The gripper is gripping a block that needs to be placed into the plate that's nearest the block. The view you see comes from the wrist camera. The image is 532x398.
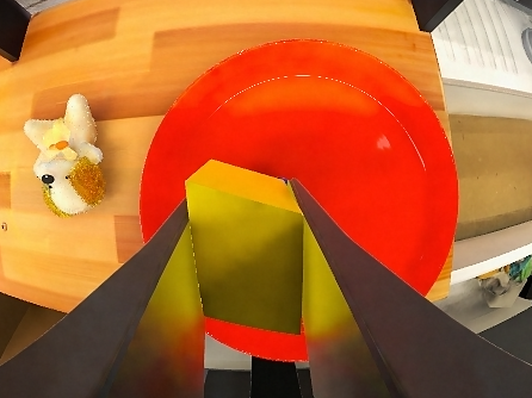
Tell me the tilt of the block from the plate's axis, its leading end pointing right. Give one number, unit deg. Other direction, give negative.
-0.9
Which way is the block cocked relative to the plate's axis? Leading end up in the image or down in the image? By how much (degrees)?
11.7° up
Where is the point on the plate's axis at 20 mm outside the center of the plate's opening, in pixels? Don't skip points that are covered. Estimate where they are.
(329, 212)
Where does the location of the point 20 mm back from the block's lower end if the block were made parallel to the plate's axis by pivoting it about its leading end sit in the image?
(248, 227)
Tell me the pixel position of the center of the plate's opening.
(318, 208)
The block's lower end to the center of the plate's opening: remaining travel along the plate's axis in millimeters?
Unclear from nearly end-on: about 19 to 33 mm. A look from the side would settle it.
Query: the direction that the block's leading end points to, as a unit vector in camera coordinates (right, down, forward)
[-0.03, -0.13, 0.99]
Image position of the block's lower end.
(249, 219)
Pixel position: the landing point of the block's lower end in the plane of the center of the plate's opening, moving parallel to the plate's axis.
(251, 211)
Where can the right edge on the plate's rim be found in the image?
(456, 200)
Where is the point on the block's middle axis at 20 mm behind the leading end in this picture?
(249, 240)
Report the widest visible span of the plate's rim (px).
319
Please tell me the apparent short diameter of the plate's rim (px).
310
